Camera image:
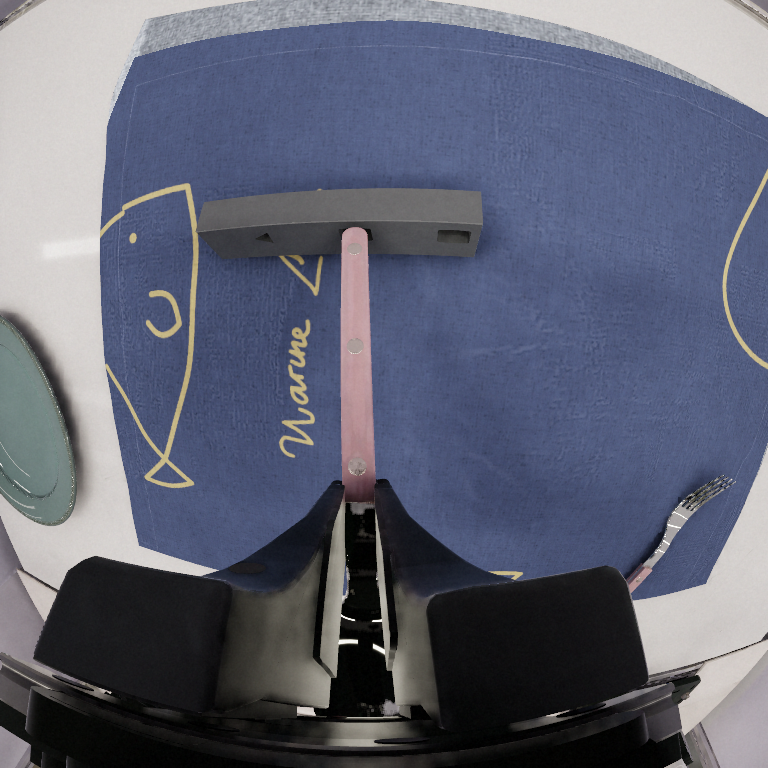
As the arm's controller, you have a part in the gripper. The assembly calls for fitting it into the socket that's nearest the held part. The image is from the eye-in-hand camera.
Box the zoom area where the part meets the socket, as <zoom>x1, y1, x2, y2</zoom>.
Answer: <zoom>290, 180, 420, 310</zoom>
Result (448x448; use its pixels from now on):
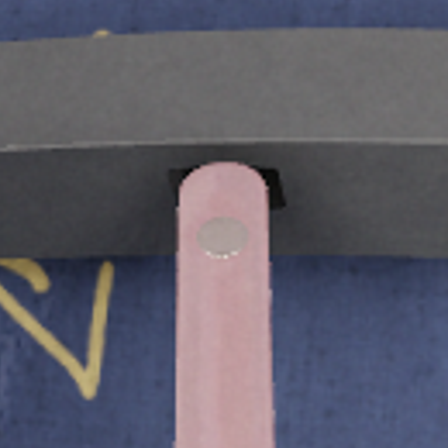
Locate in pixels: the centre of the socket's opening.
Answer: [226, 189]
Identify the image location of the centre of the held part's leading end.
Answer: [224, 177]
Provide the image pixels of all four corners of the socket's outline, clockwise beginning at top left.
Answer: [164, 167], [277, 166], [286, 210], [179, 211]
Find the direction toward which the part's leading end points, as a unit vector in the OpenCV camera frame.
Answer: [-0.04, -0.95, 0.31]
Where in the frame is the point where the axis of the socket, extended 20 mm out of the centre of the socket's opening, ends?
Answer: [214, 316]
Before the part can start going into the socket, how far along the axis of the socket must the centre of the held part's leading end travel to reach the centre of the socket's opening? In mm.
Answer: 3 mm
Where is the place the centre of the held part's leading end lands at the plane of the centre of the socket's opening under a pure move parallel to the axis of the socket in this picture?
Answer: [226, 158]
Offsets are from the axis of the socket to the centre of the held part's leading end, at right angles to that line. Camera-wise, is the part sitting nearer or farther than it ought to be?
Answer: nearer
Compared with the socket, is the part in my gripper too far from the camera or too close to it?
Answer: It's too close to the camera.
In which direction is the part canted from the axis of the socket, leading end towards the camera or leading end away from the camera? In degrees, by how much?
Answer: 8.8° away
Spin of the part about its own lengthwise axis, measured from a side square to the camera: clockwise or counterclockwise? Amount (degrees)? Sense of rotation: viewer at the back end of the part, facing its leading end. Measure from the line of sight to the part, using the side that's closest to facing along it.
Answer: 2.7° counterclockwise
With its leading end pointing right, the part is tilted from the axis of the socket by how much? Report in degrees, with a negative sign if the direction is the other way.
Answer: -4.4
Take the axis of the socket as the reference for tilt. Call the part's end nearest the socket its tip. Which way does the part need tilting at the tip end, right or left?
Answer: Right
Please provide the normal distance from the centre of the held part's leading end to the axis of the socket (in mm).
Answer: 8
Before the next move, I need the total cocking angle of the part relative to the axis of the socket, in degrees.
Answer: 9.9
